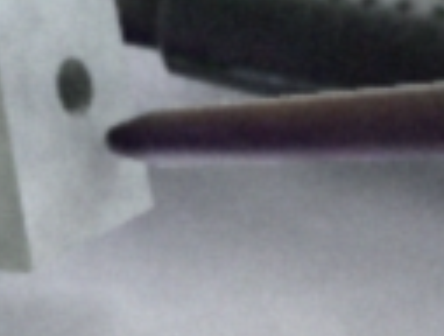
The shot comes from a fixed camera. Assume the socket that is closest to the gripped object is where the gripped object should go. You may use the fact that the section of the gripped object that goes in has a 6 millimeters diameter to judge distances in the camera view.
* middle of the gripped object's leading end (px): [113, 140]
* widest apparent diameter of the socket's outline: 61 px
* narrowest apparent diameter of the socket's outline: 35 px
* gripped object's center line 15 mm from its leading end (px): [244, 132]
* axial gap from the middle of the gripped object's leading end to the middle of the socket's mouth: 1 mm
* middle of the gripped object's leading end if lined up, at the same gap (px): [84, 86]
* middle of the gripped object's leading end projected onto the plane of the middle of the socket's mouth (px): [103, 141]

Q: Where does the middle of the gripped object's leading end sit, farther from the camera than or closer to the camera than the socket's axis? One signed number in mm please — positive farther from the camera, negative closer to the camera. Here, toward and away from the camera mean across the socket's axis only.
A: 4

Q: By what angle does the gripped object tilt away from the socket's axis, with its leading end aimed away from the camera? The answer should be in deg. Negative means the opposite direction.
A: 0

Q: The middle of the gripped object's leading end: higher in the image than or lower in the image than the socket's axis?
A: lower
